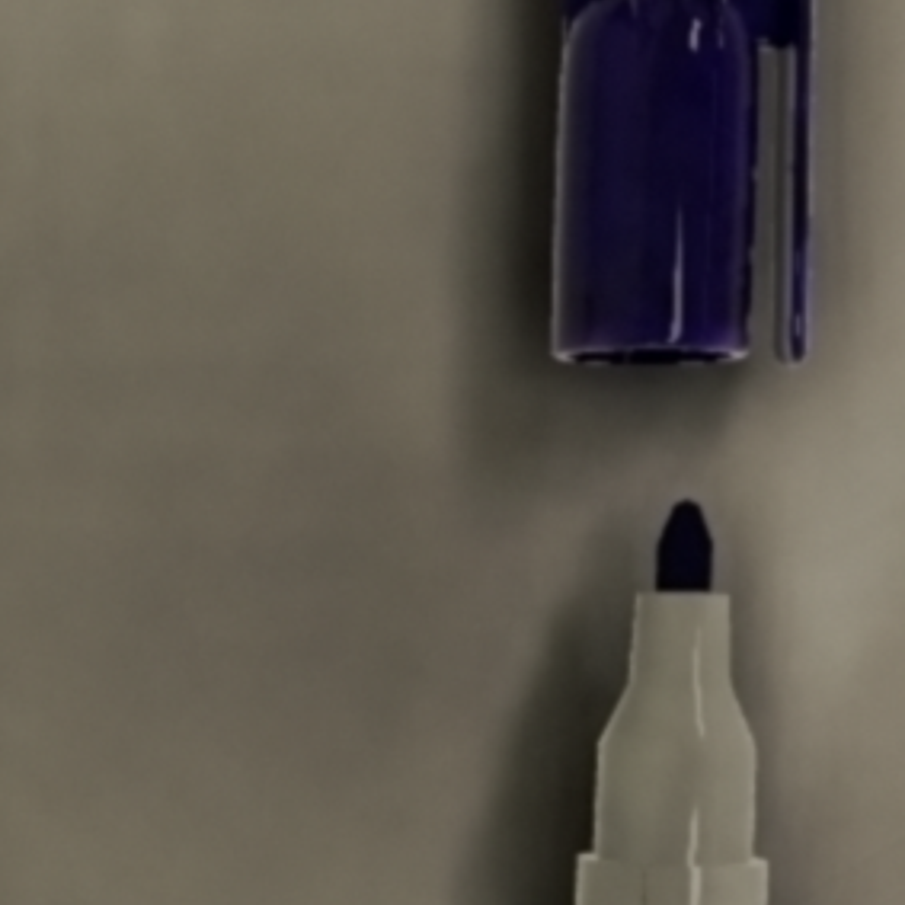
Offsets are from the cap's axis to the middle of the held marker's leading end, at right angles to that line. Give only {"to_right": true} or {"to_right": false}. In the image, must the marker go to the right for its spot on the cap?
{"to_right": false}
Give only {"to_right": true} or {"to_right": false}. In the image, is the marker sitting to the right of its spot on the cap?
{"to_right": true}
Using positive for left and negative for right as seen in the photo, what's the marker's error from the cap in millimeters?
-3.3 mm
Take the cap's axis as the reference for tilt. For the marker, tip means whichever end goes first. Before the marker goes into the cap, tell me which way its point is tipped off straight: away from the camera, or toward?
Away
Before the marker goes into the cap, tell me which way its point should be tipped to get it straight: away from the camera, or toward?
Toward
